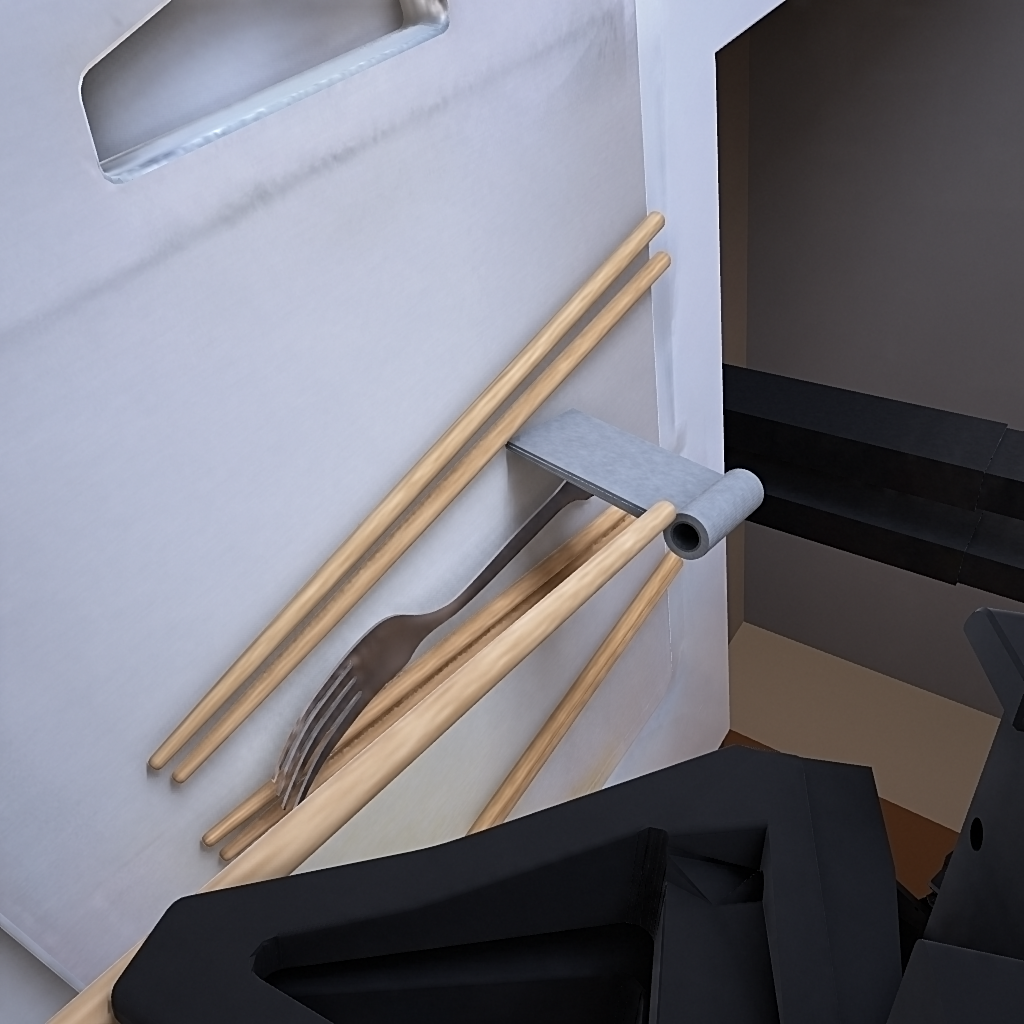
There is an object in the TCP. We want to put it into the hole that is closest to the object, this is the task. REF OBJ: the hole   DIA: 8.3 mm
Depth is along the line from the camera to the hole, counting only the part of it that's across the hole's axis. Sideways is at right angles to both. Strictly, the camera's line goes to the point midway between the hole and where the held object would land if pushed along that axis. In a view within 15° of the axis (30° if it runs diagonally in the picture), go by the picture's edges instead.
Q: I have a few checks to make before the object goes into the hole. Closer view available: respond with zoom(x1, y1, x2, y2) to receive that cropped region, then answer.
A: zoom(580, 460, 720, 600)
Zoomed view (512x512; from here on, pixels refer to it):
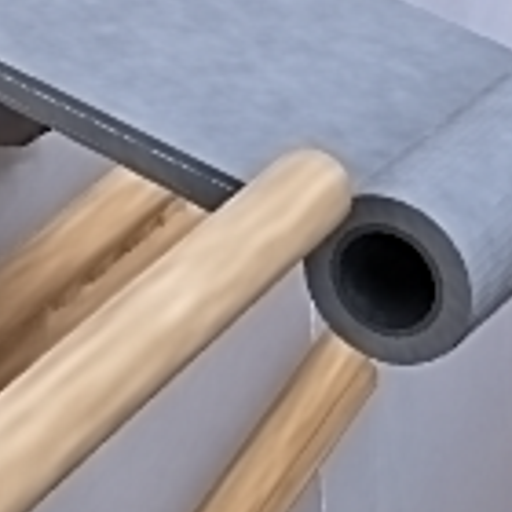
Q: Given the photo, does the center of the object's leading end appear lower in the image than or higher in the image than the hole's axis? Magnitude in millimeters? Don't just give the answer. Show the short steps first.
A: Leading end at (315, 186), hole at (386, 280)
Gap along the axis ≈ 1.2 mm
Pushed straight in, it lands at (322, 180)
Its miss has a component of 118.3 px toward the top of the picture
Scale that way ≈ 12.75 px/mm
Offset = 118.3 / 12.75 = 9.3 mm
=> 9.3 mm higher
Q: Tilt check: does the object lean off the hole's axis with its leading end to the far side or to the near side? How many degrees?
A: 9° to the far side
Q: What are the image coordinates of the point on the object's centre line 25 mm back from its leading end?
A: (194, 292)
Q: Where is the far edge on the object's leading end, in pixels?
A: (284, 211)
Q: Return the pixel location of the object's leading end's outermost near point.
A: (346, 160)
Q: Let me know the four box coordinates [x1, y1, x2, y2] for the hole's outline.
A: [338, 231, 435, 329]
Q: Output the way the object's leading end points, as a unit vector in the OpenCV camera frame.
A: [0.49, -0.31, 0.81]
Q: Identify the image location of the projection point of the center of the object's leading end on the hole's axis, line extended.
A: (379, 286)
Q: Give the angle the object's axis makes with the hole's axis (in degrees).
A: 9
